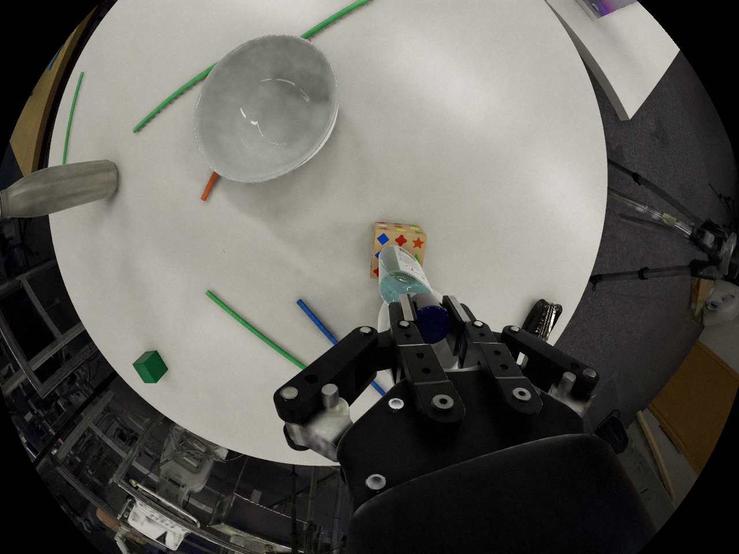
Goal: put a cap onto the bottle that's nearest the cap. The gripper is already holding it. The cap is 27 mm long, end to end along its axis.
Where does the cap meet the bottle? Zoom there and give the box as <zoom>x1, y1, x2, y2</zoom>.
<zoom>360, 250, 460, 350</zoom>
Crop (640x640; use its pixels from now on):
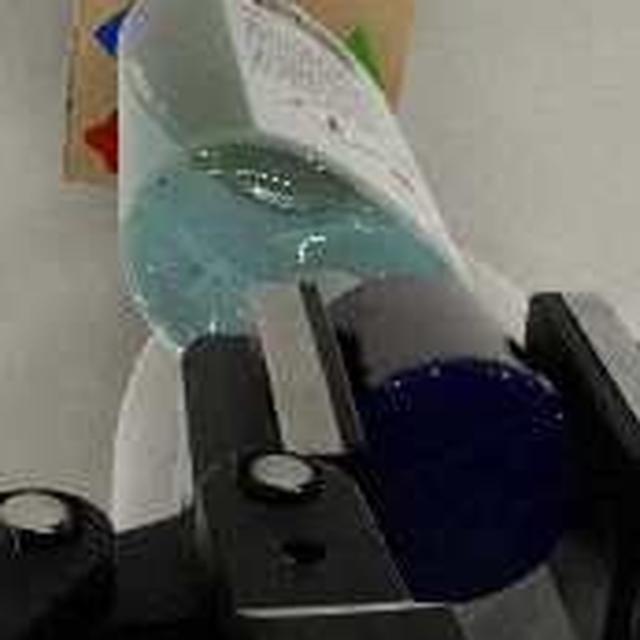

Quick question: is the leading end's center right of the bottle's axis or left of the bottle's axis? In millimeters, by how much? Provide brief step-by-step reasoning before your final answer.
Leading end at (402, 382), bottle at (317, 330)
Gap along the axis ≈ 19.1 mm
Pushed straight on, it lands at (375, 304)
Its miss has a component of 63.6 px right
Scale that way ≈ 8.82 px/mm
Offset = 63.6 / 8.82 = 7.2 mm
Answer: 7.2 mm right

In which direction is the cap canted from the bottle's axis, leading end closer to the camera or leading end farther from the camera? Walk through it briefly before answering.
If it were straight, the cap would be seen about 29° from end-on
It's seen about 24° from end-on
Its rear end leans 29 - 24 = 5° closer to the camera, so its leading end points farther from the camera
Answer: farther

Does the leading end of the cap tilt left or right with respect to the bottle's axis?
left
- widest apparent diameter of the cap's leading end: 231 px
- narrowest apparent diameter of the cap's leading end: 210 px
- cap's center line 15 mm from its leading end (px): (430, 439)
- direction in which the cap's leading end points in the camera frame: [0.01, -0.24, 0.97]
